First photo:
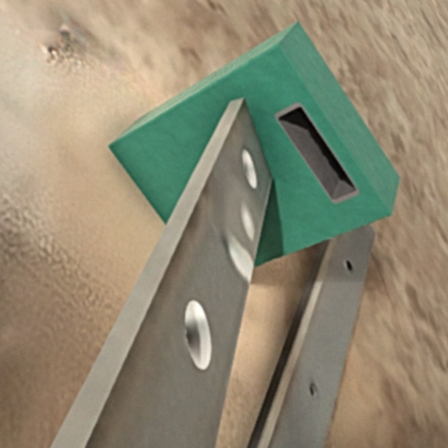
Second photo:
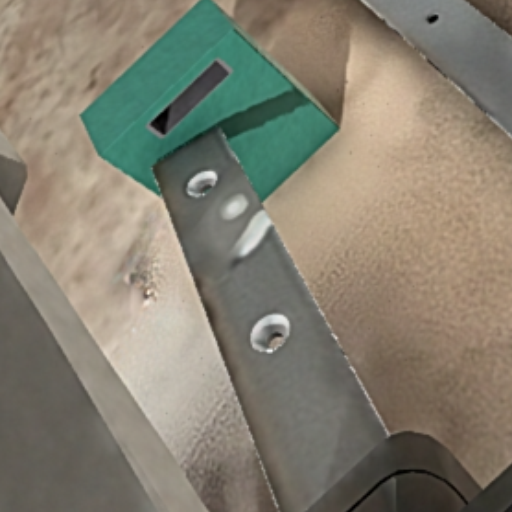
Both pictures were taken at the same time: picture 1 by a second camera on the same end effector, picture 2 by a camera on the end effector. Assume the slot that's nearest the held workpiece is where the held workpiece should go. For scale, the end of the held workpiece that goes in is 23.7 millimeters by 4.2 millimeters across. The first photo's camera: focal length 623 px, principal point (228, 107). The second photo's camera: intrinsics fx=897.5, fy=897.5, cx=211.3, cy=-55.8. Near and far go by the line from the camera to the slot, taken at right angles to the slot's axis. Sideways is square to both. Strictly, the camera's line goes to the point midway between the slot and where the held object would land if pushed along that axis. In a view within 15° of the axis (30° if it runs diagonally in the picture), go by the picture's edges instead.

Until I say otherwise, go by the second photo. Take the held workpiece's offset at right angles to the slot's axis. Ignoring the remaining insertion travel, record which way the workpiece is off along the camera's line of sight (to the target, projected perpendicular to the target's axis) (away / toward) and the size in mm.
Away, 15.0 mm
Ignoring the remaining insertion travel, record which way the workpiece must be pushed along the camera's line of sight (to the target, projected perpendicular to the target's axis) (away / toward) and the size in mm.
Toward, 15.0 mm
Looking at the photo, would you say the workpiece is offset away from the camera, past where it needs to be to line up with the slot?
Yes
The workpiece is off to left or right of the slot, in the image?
Left
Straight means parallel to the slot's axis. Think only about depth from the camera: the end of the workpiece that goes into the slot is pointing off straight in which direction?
Away from the camera
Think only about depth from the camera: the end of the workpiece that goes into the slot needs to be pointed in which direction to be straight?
Toward the camera
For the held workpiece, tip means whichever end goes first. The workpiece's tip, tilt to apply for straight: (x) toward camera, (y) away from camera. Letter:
x
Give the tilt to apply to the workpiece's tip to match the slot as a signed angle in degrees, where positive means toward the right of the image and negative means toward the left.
-3°
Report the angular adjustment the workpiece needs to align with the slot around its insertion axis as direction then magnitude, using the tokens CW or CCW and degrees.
CCW 15
